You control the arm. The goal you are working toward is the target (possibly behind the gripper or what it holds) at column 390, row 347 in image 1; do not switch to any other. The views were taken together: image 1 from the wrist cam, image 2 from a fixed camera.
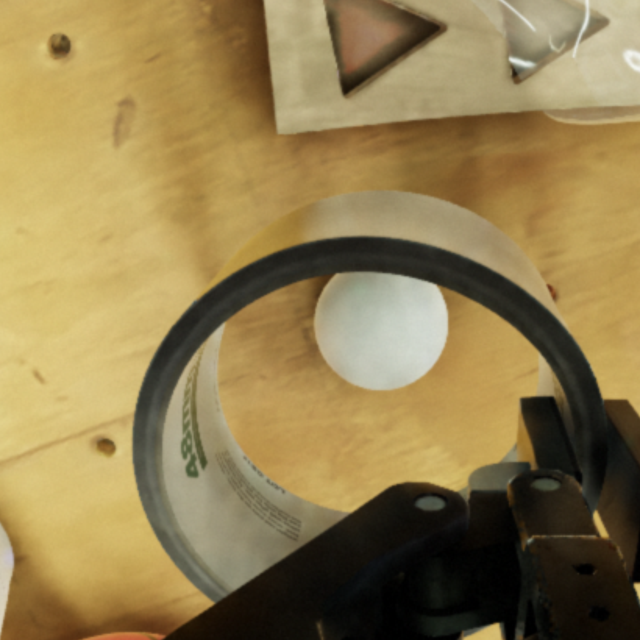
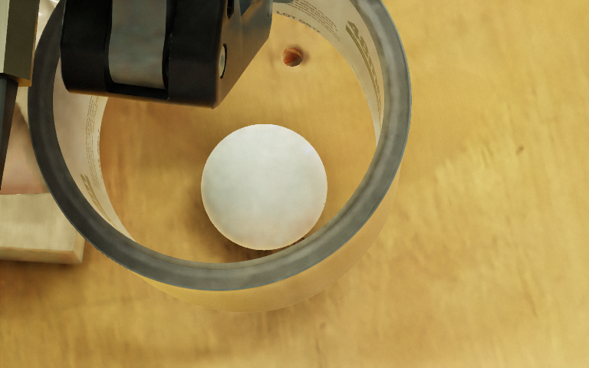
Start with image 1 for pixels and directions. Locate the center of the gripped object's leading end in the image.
(373, 374)

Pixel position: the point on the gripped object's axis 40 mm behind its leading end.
(362, 450)

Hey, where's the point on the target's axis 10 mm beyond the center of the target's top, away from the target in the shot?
(395, 362)

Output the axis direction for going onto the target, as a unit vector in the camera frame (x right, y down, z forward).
[-0.16, -0.41, 0.90]

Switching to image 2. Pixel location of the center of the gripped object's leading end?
(235, 146)

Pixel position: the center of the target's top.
(263, 163)

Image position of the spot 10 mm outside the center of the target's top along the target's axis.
(262, 150)

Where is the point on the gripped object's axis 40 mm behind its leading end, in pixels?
(217, 107)

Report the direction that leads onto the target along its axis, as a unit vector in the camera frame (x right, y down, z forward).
[-0.01, 0.37, 0.93]

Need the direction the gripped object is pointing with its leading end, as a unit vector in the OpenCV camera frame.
[0.06, 0.20, 0.98]

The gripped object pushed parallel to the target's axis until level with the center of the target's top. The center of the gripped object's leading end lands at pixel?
(239, 186)

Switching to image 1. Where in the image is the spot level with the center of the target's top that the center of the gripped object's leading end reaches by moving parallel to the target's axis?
(360, 330)

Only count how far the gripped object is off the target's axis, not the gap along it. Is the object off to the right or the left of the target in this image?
The left

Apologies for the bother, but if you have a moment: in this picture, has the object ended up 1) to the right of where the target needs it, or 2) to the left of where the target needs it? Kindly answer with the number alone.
2

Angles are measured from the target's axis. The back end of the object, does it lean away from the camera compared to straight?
No

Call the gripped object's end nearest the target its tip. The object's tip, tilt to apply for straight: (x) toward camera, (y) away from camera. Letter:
x

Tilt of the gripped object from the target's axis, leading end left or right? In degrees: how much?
Right, 9°

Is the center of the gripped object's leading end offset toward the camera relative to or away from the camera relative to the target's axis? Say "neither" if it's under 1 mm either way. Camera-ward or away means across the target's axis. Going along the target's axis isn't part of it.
Toward
